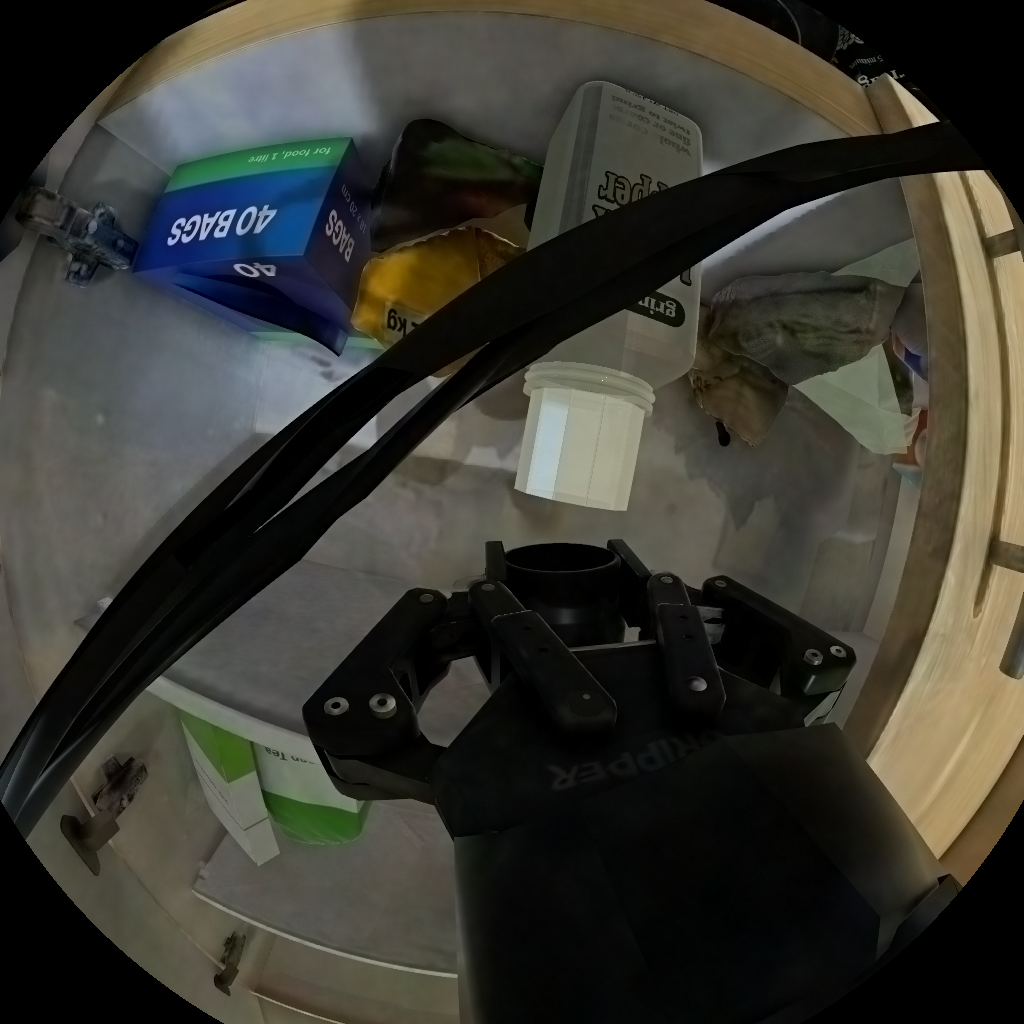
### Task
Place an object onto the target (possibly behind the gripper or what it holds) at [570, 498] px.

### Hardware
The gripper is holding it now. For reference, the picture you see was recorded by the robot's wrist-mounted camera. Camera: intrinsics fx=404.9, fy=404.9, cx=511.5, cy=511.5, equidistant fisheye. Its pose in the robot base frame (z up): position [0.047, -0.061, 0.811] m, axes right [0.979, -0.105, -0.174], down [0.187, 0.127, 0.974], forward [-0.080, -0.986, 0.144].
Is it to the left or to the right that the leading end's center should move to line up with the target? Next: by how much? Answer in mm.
0 mm
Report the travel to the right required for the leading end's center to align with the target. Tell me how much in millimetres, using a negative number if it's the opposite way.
0
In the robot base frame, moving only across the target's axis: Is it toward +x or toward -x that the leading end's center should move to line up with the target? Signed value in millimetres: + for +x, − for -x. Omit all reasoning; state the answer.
-1
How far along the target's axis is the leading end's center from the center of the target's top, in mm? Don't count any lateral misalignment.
23 mm
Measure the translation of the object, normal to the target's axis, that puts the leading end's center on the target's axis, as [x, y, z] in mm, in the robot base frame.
[-0.6, 6.8, 0.0]
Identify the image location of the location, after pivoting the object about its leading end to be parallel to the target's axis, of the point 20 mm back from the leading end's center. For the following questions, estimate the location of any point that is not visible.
(549, 602)
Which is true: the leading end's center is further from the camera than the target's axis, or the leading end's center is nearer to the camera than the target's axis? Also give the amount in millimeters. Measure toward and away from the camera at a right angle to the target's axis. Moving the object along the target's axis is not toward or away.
Can't tell exactly from this view: probably between 5 mm nearer and 13 mm further. A closer look or another angle would help.
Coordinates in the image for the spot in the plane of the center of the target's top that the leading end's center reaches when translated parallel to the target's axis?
(571, 497)
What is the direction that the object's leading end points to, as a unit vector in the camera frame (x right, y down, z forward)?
[-0.03, -0.99, -0.15]
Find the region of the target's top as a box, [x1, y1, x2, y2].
[515, 487, 625, 510]
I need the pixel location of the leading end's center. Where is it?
(559, 555)
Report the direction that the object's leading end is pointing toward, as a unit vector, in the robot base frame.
[-0.20, 0.02, -0.98]
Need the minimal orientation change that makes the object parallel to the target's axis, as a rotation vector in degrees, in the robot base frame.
[-1, -12, 0]
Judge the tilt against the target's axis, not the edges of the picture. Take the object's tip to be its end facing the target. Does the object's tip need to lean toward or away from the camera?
It needs to lean away from the camera.
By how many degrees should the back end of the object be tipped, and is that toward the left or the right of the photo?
11°, toward the left.
